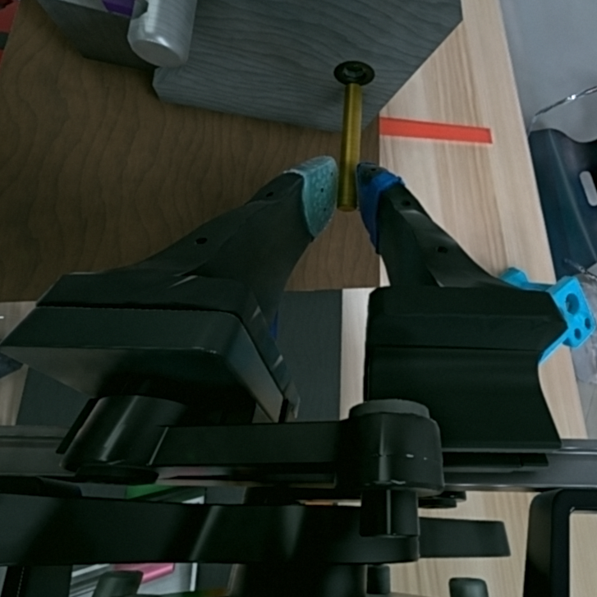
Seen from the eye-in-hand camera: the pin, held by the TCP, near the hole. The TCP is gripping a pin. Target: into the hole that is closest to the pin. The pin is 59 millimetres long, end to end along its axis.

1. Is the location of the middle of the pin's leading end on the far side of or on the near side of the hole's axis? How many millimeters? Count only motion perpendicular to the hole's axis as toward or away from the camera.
9.3 mm to the far side
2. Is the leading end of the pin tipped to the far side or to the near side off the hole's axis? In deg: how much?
10° to the far side
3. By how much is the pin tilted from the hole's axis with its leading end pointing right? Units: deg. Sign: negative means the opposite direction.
1
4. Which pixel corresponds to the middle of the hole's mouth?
(354, 74)
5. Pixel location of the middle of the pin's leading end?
(353, 88)
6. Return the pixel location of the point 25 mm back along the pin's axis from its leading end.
(350, 134)
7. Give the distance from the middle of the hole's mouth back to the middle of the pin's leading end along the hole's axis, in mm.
1.1
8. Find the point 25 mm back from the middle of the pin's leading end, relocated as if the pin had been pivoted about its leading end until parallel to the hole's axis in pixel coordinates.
(351, 139)
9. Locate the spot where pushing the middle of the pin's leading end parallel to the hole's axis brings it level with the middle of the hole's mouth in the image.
(353, 86)
